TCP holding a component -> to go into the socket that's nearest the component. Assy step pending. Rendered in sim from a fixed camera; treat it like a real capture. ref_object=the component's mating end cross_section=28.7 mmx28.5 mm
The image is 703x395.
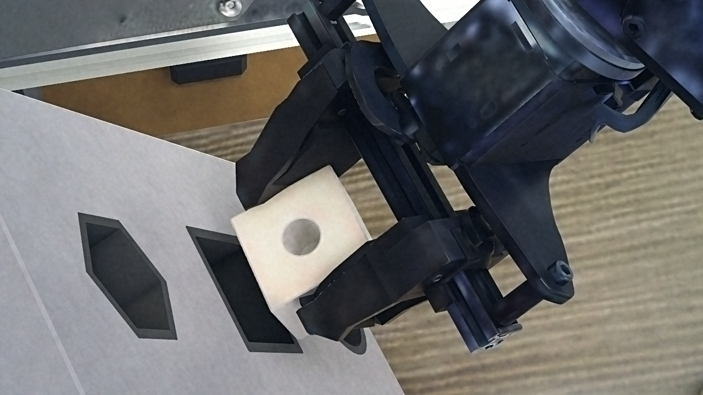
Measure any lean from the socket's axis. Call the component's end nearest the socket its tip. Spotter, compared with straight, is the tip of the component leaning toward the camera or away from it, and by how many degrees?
Toward the camera, 12°
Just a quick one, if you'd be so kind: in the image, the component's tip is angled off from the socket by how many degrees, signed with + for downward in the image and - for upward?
-4°
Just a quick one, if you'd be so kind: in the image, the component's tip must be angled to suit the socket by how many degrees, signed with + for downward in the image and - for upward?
+4°
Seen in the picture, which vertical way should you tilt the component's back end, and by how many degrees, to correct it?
Up, 4°
